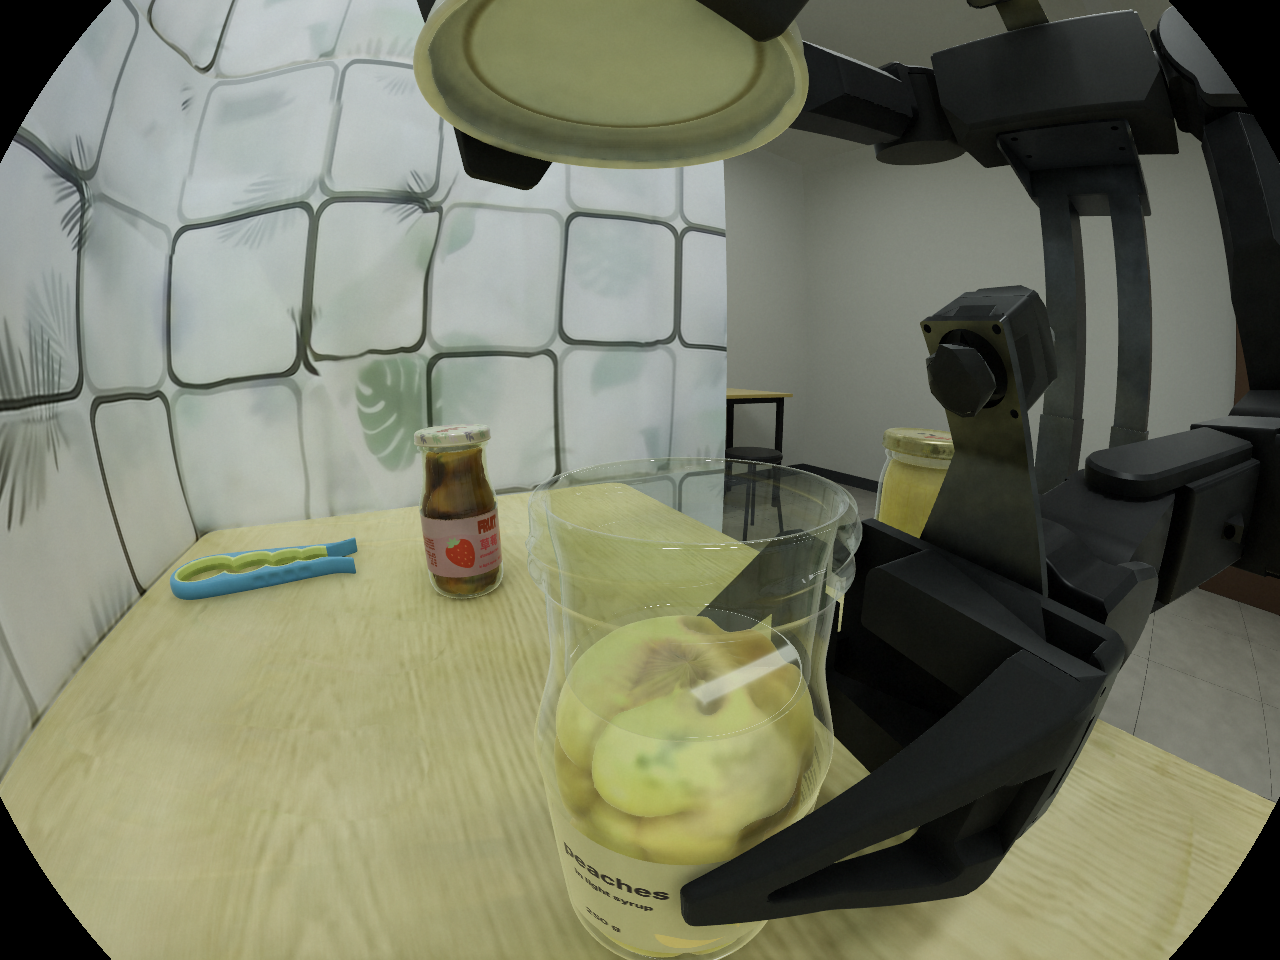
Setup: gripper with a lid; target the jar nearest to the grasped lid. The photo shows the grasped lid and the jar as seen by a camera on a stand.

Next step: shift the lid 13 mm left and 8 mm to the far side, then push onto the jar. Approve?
No. That move goes the wrong way. Tilt the lid's upper end 4 degrees left and 3 degrees to the near side, pivoting on its bottom. Move the lid 13 mm right and 8 mm to the far side. Then slide it straight on.
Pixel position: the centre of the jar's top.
x=693, y=486
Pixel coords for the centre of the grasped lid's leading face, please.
x=607, y=93
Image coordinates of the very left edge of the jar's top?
x=531, y=486
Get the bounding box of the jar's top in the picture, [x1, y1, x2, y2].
[529, 456, 855, 544]
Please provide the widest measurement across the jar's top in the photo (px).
326 px
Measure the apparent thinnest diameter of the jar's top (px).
89 px
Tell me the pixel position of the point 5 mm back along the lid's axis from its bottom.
x=610, y=70
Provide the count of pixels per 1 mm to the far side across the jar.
1.6
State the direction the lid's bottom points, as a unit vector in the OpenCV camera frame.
[-0.07, 0.98, 0.18]
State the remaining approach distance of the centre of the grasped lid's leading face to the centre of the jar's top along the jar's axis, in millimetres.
63 mm
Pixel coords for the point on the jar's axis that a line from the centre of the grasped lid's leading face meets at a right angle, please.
x=691, y=116
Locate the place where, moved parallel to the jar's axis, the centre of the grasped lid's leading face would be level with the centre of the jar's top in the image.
x=609, y=499
